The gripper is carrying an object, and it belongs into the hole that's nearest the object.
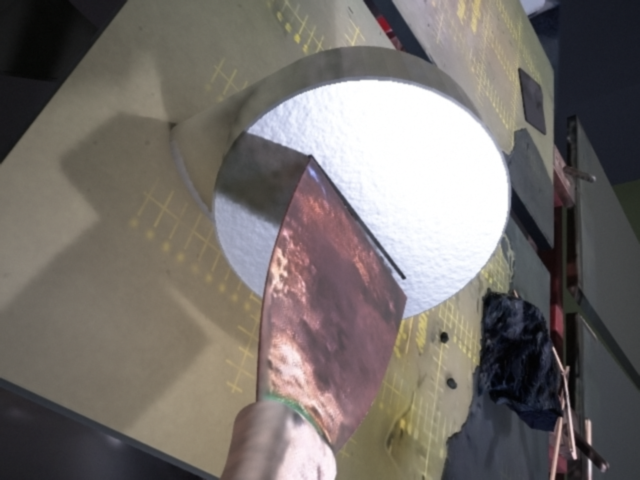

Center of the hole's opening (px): (361, 222)
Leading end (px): (361, 231)
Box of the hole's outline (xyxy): [307, 155, 405, 278]
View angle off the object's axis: 35 degrees
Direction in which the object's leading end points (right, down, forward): [0.25, -0.55, 0.80]
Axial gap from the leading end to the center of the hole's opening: 7 mm
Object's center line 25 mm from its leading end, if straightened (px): (366, 267)
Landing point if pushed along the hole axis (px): (360, 222)
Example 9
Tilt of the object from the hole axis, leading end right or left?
Right
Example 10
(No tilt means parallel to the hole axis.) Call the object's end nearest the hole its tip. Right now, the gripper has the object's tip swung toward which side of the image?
Right
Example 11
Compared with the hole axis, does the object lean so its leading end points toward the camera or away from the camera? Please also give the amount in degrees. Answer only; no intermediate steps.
Away, 4 degrees
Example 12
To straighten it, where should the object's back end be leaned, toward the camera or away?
It should be leaned away from the camera.
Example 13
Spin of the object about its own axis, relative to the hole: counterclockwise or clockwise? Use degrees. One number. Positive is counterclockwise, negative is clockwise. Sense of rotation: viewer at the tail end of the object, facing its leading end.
1
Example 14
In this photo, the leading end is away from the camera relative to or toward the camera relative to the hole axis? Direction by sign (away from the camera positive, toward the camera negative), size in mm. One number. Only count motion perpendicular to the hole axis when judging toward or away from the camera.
0
